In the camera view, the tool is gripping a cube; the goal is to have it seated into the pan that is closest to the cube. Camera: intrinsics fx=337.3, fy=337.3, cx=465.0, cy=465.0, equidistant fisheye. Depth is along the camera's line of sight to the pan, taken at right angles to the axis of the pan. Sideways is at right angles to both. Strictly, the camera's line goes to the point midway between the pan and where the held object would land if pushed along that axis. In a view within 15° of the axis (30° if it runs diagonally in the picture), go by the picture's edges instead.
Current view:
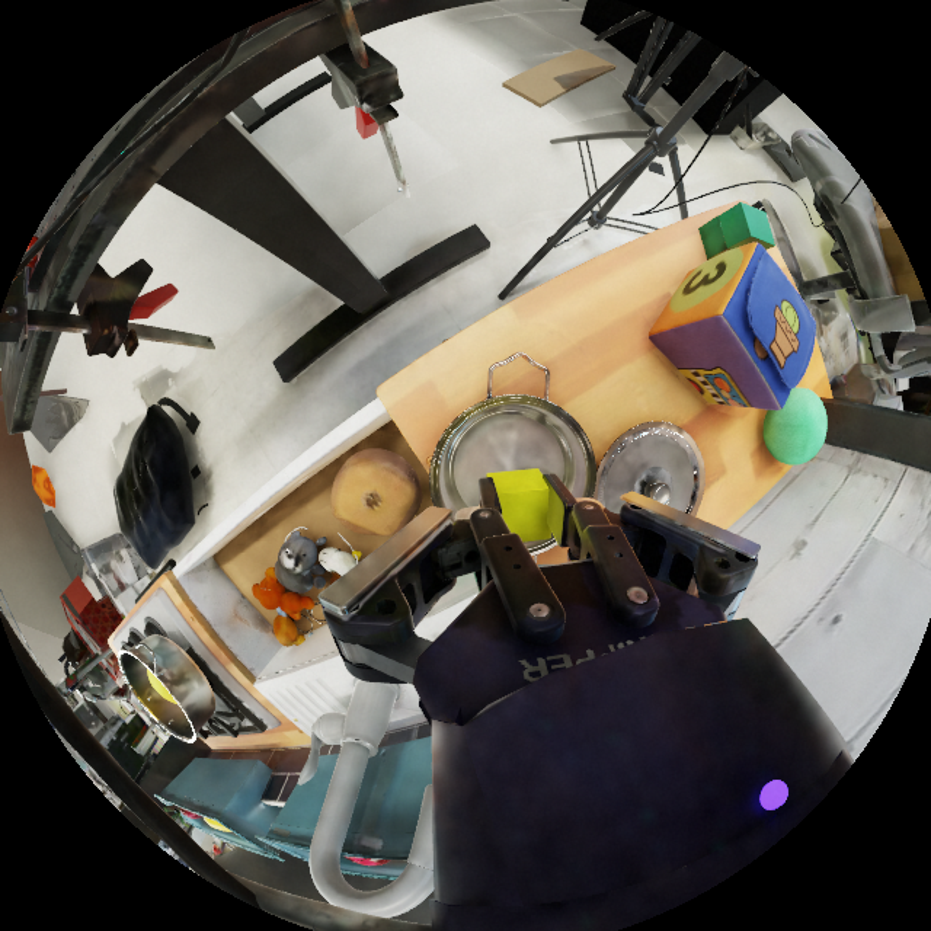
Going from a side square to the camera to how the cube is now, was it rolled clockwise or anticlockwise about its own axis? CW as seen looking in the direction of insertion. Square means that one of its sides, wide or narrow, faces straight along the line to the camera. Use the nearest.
clockwise
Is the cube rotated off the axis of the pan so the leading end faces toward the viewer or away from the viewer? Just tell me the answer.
toward
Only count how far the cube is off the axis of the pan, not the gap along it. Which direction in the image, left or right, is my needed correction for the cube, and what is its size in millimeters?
Right, 4.2 mm
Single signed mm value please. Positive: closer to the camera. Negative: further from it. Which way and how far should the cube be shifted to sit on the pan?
3.5
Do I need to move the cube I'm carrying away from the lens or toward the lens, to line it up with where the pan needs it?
I need to move it toward the lens.
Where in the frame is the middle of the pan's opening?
[515, 481]
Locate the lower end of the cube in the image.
[513, 494]
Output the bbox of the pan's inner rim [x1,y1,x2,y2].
[432, 397, 593, 556]
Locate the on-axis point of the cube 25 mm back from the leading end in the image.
[522, 516]
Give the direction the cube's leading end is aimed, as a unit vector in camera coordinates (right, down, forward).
[-0.04, -0.36, 0.93]
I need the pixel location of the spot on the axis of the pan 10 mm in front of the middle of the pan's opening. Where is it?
[517, 485]
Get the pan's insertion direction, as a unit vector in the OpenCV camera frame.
[0.02, -0.19, 0.98]
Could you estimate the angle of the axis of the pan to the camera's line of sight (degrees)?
16°
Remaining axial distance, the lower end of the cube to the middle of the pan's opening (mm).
Hard to tell from this far: about 0 to 15 mm. A closer look would settle it.
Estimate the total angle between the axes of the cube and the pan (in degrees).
11°
